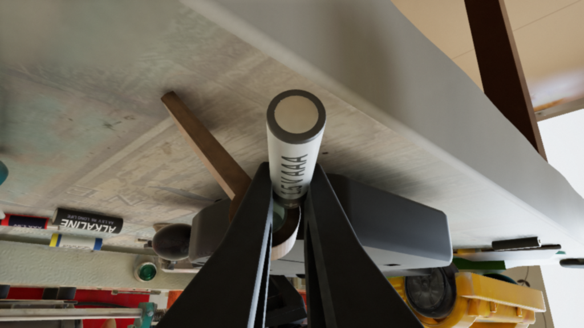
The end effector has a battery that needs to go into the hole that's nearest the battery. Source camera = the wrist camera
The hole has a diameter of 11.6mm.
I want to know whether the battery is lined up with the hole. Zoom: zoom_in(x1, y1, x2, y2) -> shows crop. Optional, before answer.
zoom_in(220, 100, 370, 250)
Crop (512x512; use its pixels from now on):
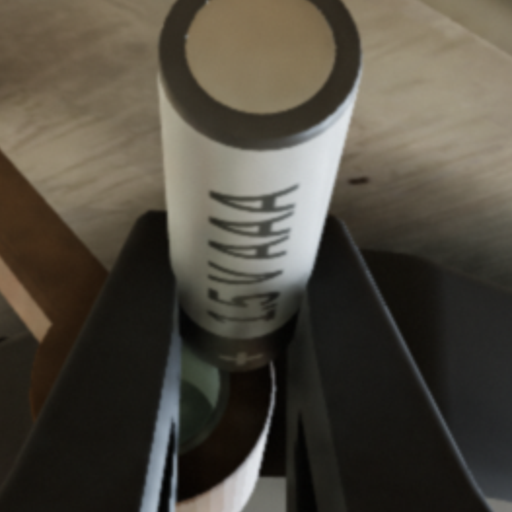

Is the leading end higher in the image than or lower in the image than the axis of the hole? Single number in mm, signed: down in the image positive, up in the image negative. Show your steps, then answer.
Leading end at x=236, y=317, hole at x=152, y=383
Gap along the axis ≈ 6.3 mm
Pushed straight in, it lands at x=234, y=338
Its miss has a component of 45.5 px up in the image
Scale that way ≈ 11.12 px/mm
Offset = 45.5 / 11.12 = 4.1 mm
Answer: -4.1

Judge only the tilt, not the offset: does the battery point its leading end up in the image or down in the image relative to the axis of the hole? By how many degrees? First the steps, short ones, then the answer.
Leading end at x=236, y=317
30 mm back along its center line: x=249, y=166
If it were straight, that would be at x=247, y=172
The difference has a component of 5.9 px up in the image
At about 15.21 px/mm, that's 5.9 / 15.21 = 0.4 mm
Its tail end leans asin(0.4 / 30) = 1° that way, so its leading end points down in the image
Answer: 1 degree down
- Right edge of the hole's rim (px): x=219, y=383
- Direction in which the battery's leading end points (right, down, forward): [-0.03, 0.38, 0.92]
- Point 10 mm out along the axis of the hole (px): x=147, y=352
